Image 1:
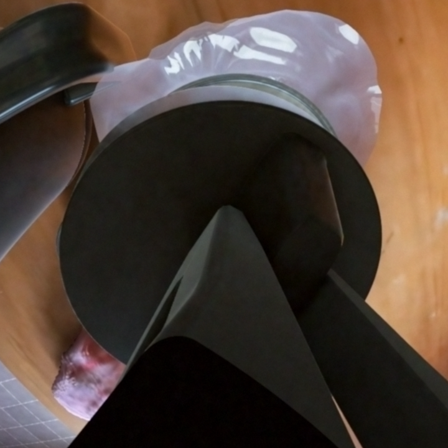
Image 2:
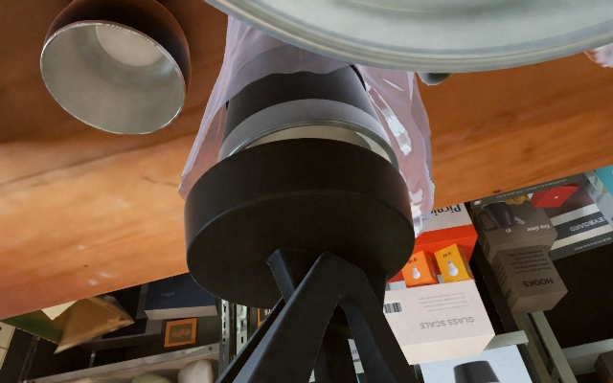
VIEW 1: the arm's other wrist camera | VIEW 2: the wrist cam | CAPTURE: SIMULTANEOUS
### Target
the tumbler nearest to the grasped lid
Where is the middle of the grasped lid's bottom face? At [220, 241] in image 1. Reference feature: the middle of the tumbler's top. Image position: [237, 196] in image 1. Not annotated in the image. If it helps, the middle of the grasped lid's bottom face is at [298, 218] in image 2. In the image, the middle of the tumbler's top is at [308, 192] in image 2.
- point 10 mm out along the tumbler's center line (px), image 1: [242, 208]
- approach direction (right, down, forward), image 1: [-0.18, -0.40, 0.90]
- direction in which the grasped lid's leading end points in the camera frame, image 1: [-0.18, -0.40, 0.90]
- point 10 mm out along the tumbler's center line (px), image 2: [311, 213]
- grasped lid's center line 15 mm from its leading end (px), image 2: [302, 257]
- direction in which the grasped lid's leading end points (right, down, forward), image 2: [-0.10, -0.77, 0.63]
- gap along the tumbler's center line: 16.8 mm
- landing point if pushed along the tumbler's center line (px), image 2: [294, 180]
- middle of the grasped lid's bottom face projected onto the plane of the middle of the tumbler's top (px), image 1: [214, 215]

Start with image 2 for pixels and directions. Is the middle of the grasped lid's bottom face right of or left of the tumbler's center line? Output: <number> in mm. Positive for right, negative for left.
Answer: -4.8

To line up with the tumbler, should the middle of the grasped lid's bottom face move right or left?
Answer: right

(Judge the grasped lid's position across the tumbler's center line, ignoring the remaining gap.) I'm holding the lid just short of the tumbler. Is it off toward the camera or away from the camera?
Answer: It's off toward the camera.

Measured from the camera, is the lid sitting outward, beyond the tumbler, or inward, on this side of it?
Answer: Inward
